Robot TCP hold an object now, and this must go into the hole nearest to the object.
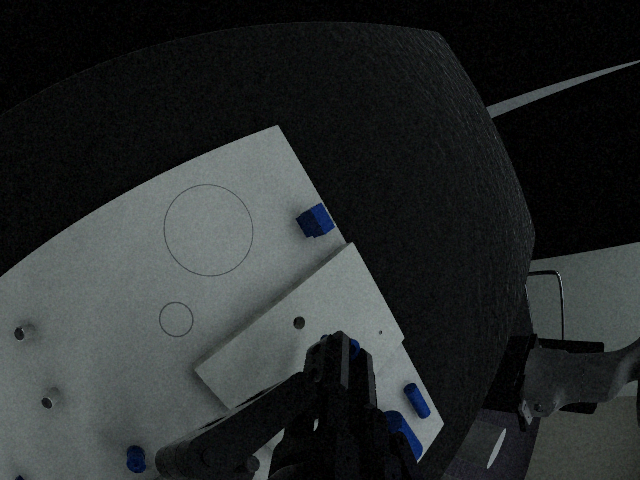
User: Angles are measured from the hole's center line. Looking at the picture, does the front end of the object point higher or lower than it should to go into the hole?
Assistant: higher
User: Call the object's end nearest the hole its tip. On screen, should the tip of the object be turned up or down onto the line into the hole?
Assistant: down
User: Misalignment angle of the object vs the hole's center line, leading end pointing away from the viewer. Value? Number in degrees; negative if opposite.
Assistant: +1
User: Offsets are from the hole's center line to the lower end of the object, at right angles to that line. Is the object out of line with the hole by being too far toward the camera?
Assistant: No
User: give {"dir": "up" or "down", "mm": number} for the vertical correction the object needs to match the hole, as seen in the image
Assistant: {"dir": "up", "mm": 7.9}
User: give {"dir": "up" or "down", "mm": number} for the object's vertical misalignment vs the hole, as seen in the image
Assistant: {"dir": "down", "mm": 7.9}
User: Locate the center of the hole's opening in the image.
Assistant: (299,322)
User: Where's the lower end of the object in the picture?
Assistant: (324,340)
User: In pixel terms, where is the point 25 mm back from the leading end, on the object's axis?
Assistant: (349,349)
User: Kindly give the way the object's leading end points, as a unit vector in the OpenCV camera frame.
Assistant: [-0.52, 0.08, 0.85]
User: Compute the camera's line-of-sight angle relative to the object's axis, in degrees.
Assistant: 35°
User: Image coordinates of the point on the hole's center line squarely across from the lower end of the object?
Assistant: (319,326)
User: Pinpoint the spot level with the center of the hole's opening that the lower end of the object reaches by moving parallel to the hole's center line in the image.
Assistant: (304,335)
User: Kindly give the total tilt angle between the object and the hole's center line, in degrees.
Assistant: 5°
